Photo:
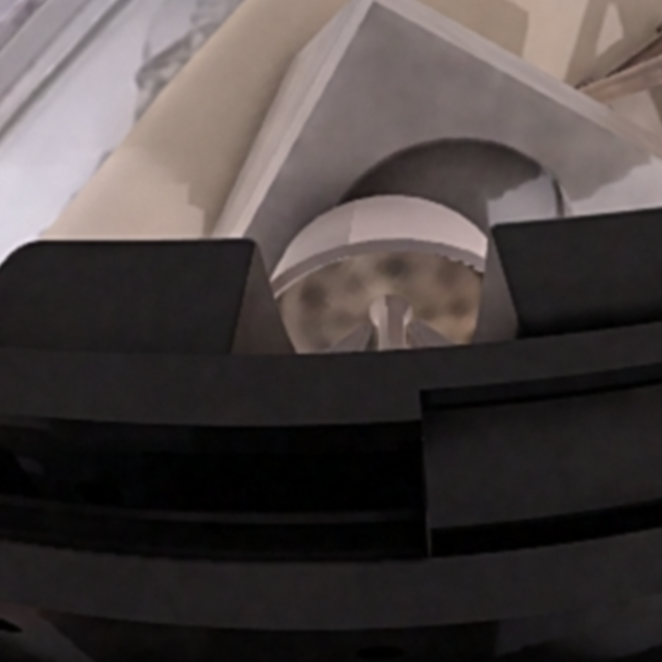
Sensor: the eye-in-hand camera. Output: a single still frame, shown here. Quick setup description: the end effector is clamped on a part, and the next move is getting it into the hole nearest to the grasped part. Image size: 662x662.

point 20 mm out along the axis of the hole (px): (462, 303)
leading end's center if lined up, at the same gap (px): (454, 263)
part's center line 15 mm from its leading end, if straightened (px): (391, 337)
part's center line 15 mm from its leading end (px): (391, 335)
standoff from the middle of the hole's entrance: 2.2 mm
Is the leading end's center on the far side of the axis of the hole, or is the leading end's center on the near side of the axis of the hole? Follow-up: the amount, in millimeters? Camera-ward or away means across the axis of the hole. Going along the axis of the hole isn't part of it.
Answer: 8.6 mm to the far side
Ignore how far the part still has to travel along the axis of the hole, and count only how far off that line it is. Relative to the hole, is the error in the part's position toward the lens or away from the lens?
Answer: Away from the lens
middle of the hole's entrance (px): (453, 259)
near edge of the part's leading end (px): (375, 195)
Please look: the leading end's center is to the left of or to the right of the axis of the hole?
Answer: left
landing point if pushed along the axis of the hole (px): (390, 297)
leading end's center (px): (390, 302)
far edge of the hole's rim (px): (462, 362)
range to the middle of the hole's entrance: 18.5 cm
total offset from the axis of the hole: 18.2 mm
